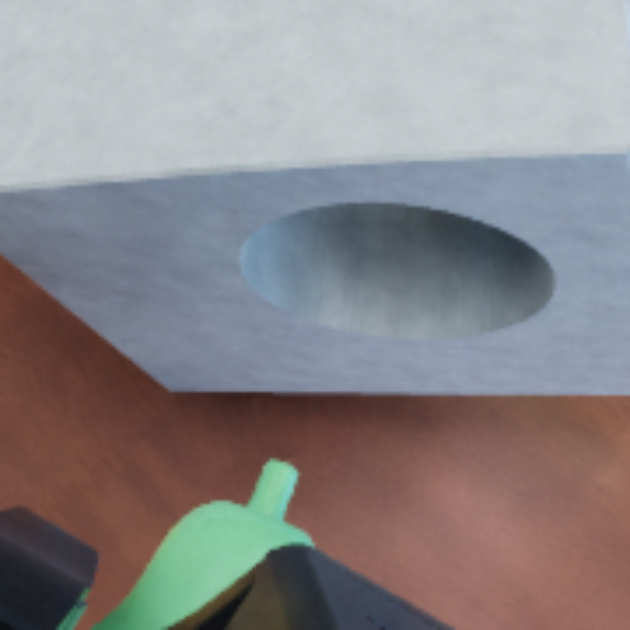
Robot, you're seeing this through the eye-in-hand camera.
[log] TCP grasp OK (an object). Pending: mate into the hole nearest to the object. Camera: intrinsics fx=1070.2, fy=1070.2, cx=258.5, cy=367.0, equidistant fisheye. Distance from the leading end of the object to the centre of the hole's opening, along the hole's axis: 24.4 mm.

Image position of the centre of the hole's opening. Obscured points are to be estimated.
(395, 279)
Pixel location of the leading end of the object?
(284, 464)
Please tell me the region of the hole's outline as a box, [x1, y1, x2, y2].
[240, 202, 555, 339]
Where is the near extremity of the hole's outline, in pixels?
(410, 204)
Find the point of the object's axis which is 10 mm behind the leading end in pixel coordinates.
(254, 539)
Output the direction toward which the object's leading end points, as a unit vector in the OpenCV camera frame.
[0.37, -0.91, 0.20]
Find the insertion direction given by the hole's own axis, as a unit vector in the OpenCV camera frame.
[0.13, -0.94, 0.32]
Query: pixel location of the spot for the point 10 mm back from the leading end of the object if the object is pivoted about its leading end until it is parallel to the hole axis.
(274, 543)
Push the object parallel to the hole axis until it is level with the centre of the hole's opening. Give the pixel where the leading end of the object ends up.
(306, 284)
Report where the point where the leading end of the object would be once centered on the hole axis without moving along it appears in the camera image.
(378, 465)
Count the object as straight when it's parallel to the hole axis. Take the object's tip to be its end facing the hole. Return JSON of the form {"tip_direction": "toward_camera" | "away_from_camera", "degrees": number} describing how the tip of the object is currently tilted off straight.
{"tip_direction": "toward_camera", "degrees": 6}
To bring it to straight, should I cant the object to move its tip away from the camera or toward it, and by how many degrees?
Tip away from the camera, 6°
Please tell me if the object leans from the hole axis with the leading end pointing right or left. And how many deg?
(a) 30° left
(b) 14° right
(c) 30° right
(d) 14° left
b
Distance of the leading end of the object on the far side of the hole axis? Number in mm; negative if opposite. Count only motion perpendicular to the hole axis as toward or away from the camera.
+4
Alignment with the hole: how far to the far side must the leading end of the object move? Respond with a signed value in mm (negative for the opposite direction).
-4
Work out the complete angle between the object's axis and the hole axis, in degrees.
15
